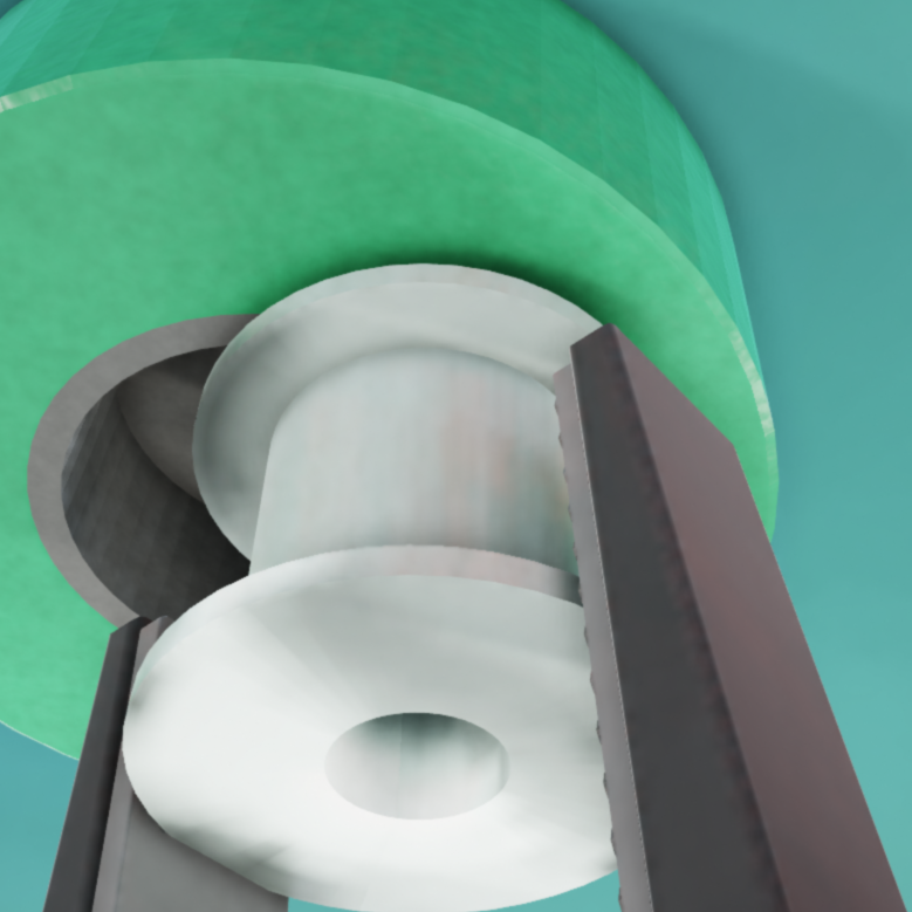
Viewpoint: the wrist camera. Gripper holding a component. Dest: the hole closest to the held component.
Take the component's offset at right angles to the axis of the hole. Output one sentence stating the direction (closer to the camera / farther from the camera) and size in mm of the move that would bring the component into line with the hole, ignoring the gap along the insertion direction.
Move it 16.7 mm farther from the camera.
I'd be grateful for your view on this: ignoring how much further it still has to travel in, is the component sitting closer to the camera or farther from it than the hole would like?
closer
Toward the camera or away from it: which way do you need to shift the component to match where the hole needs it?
Away
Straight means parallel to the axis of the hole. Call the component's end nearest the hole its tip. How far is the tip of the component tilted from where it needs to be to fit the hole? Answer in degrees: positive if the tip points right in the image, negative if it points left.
-3°
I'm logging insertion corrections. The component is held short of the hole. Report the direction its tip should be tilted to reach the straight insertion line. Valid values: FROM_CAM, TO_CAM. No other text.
FROM_CAM
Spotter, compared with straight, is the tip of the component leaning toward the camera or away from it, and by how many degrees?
Toward the camera, 2°
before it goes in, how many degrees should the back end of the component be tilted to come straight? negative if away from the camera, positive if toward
+2°
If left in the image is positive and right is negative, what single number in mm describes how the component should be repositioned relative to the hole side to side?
+14.8 mm
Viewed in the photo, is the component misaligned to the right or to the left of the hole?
Right
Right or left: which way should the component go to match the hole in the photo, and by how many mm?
Left, 14.8 mm
